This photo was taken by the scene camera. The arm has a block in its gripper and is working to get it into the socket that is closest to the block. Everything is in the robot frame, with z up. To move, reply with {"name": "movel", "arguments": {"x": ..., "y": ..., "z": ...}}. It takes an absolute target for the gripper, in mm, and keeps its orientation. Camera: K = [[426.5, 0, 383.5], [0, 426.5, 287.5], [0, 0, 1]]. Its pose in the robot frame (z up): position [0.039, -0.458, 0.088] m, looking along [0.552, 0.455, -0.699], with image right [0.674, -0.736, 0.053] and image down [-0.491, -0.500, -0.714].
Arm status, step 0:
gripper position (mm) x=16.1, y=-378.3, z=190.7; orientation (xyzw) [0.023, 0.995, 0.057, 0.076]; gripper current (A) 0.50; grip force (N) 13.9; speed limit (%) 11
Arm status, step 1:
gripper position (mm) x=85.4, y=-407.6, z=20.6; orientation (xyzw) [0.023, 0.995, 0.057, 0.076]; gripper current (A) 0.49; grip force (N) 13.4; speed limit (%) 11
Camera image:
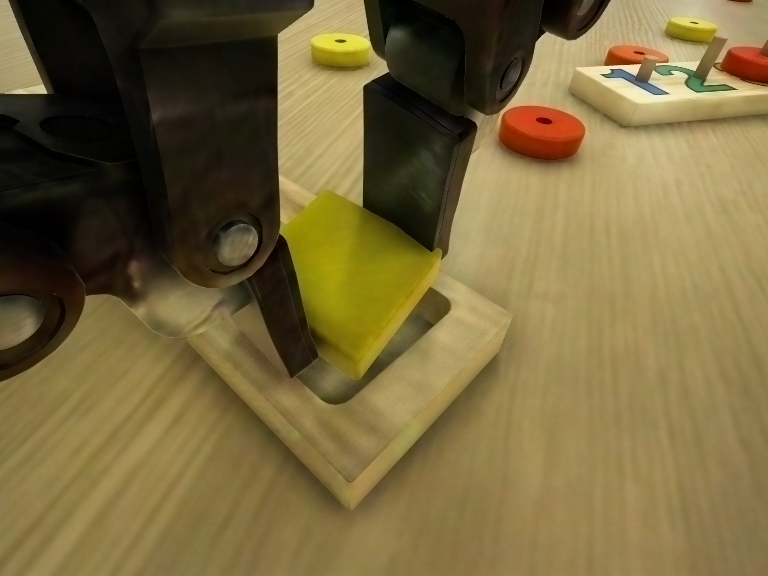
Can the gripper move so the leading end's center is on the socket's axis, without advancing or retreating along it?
{"name": "movel", "arguments": {"x": 85.2, "y": -407.2, "z": 20.6}}
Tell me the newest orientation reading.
[0.023, 0.995, 0.057, 0.076]
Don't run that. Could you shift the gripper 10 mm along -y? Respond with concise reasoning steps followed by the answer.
Now at x=85.4, y=-407.6, z=20.6
Move by x=0.0, y=-10.0, z=0.0
x: 85.4 + 0.0 = 85.4
y: -407.6 - 10.0 = -417.6
z: 20.6 + 0.0 = 20.6
=> {"name": "movel", "arguments": {"x": 85.4, "y": -417.6, "z": 20.6}}
